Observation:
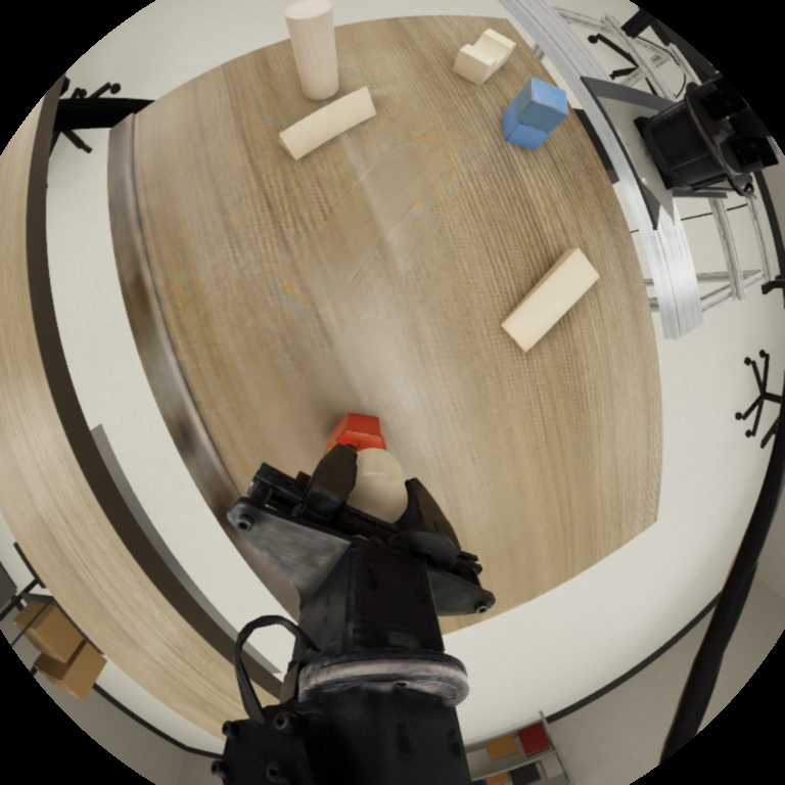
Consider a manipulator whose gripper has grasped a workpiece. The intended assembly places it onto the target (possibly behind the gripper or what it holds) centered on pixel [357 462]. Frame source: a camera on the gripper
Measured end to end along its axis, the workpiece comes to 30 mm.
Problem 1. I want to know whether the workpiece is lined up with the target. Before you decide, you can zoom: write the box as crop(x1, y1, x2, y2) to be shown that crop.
crop(280, 340, 460, 520)
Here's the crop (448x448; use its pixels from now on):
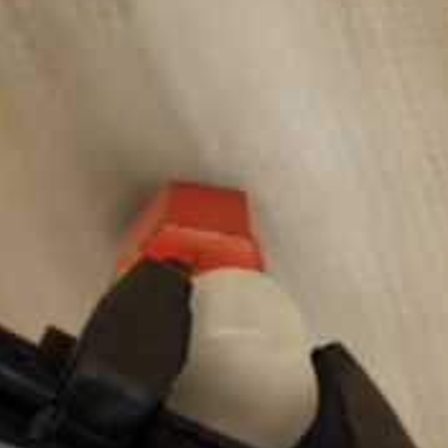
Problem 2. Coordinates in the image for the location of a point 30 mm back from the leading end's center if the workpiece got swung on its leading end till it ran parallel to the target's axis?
(236, 402)
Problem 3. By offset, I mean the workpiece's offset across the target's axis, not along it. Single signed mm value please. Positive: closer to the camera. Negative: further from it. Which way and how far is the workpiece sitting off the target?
3.1
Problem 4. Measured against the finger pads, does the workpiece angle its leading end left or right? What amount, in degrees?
0°
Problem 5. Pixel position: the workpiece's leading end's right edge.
(300, 329)
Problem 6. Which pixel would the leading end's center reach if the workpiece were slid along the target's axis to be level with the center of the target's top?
(228, 291)
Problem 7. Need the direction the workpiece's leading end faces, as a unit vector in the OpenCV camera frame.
[-0.09, -0.20, 0.98]
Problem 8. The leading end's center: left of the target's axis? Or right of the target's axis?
right
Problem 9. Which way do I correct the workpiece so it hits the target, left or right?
left
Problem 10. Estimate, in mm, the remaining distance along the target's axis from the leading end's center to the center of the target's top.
21.9 mm
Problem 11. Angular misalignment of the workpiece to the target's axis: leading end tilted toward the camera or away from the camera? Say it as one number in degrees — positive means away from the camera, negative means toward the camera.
0
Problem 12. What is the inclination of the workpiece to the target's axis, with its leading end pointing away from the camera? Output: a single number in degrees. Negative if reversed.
0
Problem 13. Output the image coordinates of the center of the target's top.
(193, 303)
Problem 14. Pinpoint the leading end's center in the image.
(231, 330)
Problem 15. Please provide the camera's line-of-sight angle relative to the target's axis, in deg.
24°
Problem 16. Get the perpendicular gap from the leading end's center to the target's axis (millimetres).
9.0 mm
